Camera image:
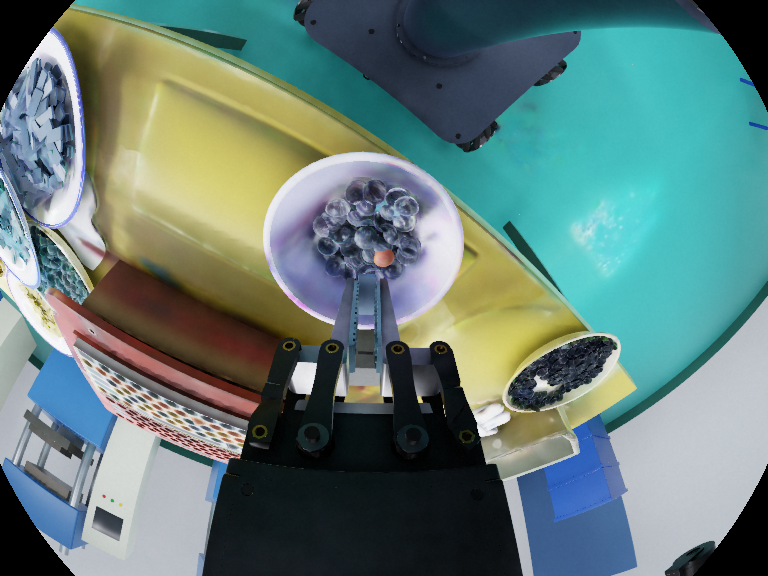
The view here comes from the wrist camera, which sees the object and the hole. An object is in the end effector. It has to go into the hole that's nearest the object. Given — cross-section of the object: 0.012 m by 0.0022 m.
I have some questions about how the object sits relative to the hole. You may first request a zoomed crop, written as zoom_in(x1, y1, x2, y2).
zoom_in(290, 250, 410, 370)
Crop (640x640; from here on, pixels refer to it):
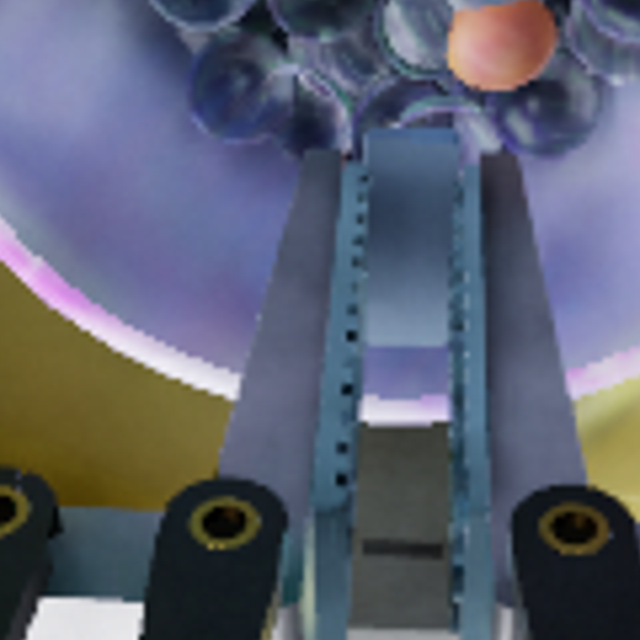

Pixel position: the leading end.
[406, 342]

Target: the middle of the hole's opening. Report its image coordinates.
[403, 549]

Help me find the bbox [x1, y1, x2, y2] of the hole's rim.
[361, 539, 445, 558]

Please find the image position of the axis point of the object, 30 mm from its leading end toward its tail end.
[411, 162]

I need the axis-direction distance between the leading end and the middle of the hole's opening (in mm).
40.1 mm

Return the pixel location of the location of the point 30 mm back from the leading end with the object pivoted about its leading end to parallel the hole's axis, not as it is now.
[425, 167]

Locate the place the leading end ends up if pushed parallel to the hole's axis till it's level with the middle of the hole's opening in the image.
[388, 527]

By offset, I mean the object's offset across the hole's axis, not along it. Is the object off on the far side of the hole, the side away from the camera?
Yes

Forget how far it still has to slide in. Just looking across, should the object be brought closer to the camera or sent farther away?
closer

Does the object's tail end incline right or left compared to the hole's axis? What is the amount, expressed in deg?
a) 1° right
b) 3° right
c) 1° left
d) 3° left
d

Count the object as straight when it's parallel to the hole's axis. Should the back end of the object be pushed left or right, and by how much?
Right, 3°
